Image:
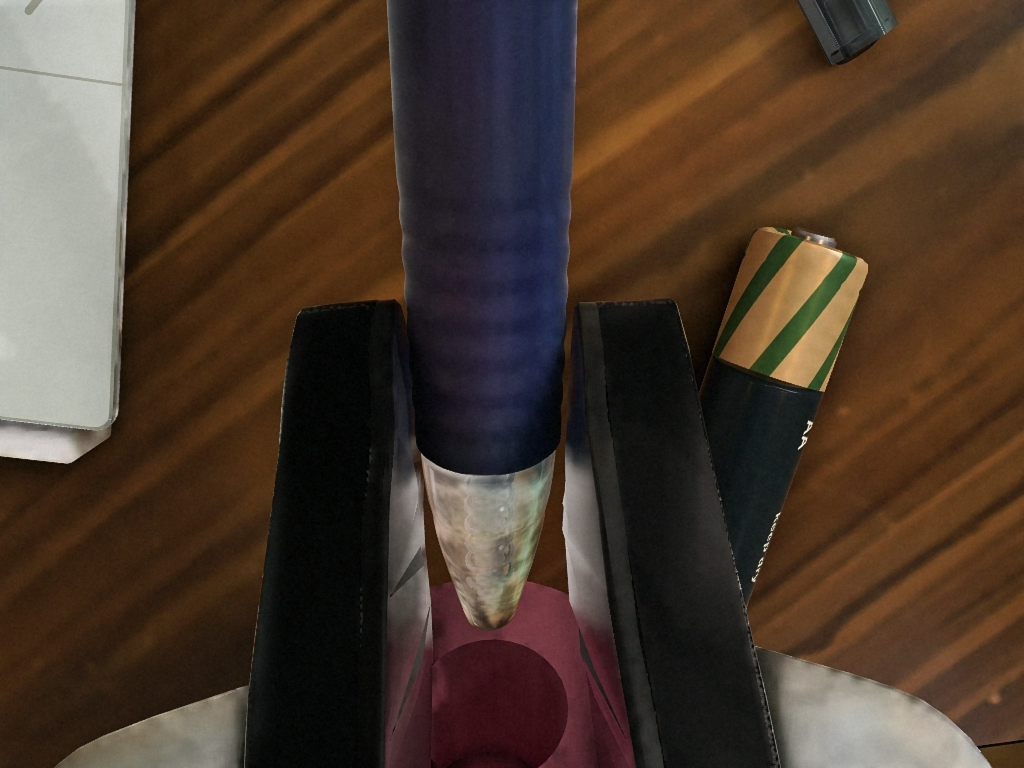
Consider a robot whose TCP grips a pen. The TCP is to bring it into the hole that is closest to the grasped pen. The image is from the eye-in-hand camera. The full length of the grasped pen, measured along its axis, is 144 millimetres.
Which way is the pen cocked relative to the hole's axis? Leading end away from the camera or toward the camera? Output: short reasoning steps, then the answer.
Leading end at [490, 616]
30 mm back along its center line: [486, 296]
If it were straight, that would be at [497, 316]
The difference has a component of 21.4 px away from the camera
At about 8.11 px/mm, that's 21.4 / 8.11 = 2.6 mm
Its rear end leans asin(2.6 / 30) = 5° that way, so its leading end points toward the camera
=> toward
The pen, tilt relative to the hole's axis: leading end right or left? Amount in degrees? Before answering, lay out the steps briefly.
Leading end at [490, 616]
30 mm back along its center line: [486, 296]
If it were straight, that would be at [497, 316]
The difference has a component of 12.6 px left
At about 15.13 px/mm, that's 12.6 / 15.13 = 0.8 mm
Its rear end leans asin(0.8 / 30) = 2° that way, so its leading end points right
=> right, 2 degrees
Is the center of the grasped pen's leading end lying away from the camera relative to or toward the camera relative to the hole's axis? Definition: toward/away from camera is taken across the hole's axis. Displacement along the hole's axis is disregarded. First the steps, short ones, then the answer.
Leading end at [490, 616], hole at [491, 706]
Gap along the axis ≈ 2.6 mm
Pushed straight in, it lands at [490, 636]
Its miss has a component of 70.7 px away from the camera
Scale that way ≈ 10.19 px/mm
Offset = 70.7 / 10.19 = 6.9 mm
=> away
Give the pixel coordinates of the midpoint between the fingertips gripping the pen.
[489, 391]
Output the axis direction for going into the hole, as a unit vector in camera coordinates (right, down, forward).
[-0.03, 0.80, 0.60]
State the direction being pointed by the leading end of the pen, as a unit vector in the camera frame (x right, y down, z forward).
[0.00, 0.85, 0.53]
